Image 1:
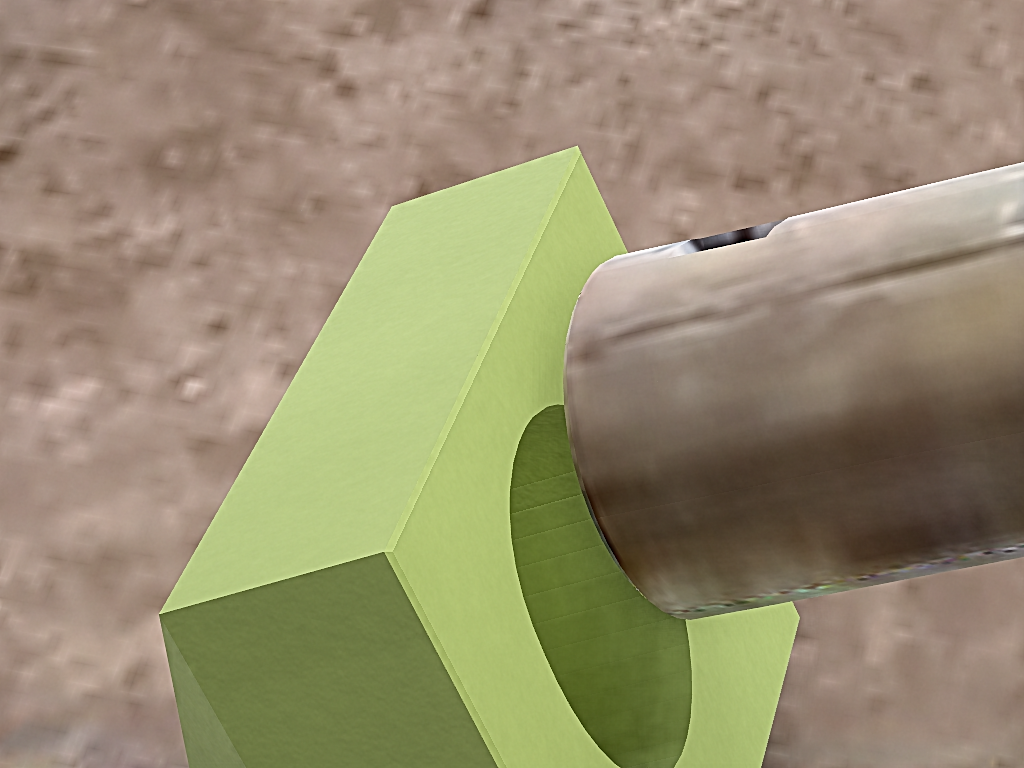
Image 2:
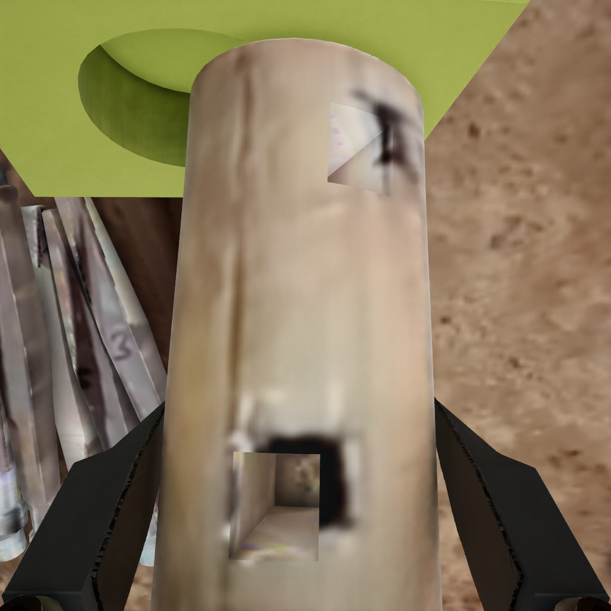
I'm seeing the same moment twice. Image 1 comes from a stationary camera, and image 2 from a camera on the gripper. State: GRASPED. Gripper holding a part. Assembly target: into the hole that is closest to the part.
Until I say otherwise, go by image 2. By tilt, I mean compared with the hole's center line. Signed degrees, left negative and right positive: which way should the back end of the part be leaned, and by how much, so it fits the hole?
+6°
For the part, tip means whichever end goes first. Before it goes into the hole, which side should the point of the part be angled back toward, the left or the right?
It should be angled back toward the left.
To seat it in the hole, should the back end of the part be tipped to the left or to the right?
right
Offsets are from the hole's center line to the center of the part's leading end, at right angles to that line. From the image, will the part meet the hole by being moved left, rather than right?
Yes
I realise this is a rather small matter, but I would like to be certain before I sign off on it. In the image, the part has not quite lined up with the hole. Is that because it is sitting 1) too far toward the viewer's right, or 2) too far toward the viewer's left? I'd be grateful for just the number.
1
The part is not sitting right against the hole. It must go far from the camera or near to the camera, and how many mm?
Far from the camera, by 7.2 mm.
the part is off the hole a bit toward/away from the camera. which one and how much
toward, 7.2 mm
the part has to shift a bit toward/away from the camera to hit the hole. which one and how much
away, 7.2 mm
